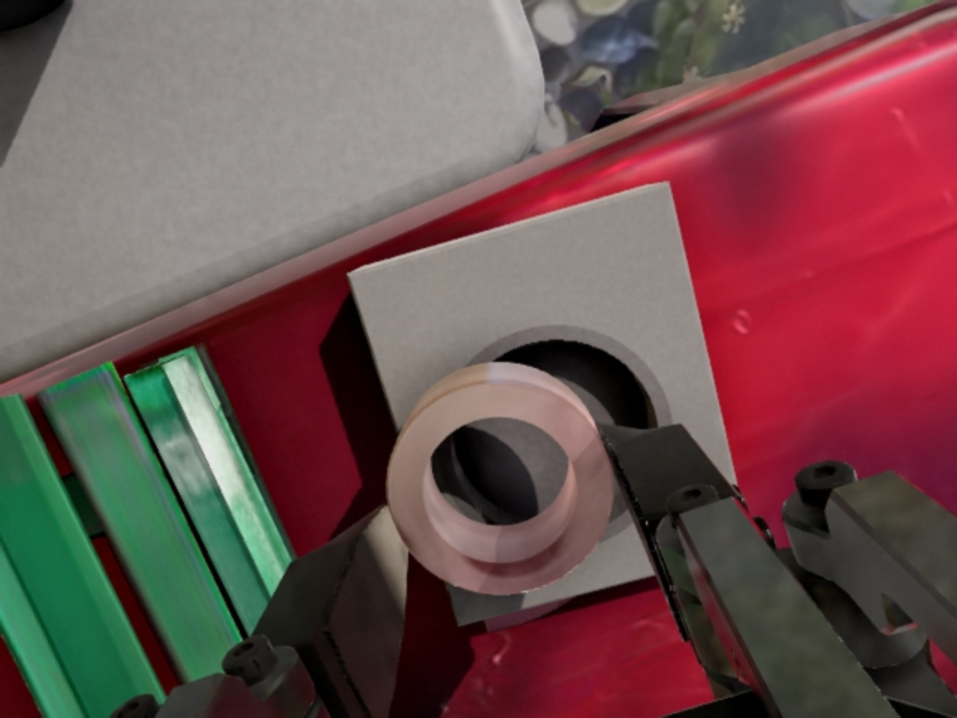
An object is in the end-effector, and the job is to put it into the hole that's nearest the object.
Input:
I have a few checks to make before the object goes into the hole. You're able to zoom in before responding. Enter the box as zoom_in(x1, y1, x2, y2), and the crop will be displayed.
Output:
zoom_in(160, 148, 730, 718)
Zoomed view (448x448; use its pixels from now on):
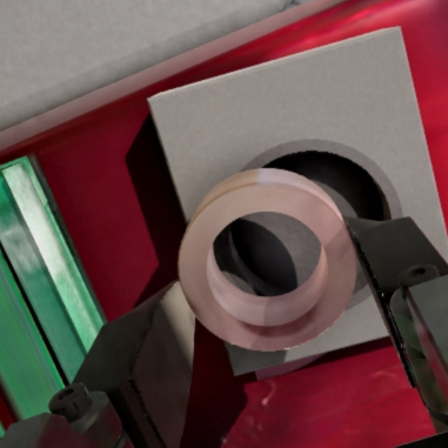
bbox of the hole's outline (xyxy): [228, 151, 392, 307]
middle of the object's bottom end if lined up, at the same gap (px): [314, 242]
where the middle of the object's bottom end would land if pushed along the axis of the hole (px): [265, 234]
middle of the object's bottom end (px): [267, 246]
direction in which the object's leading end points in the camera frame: [0.03, -0.20, 0.98]
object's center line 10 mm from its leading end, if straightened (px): [268, 259]
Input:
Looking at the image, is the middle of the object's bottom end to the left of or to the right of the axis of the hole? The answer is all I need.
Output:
left
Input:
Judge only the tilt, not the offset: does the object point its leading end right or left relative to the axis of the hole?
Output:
right
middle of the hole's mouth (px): [310, 231]
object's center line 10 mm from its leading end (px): [266, 259]
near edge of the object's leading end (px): [249, 169]
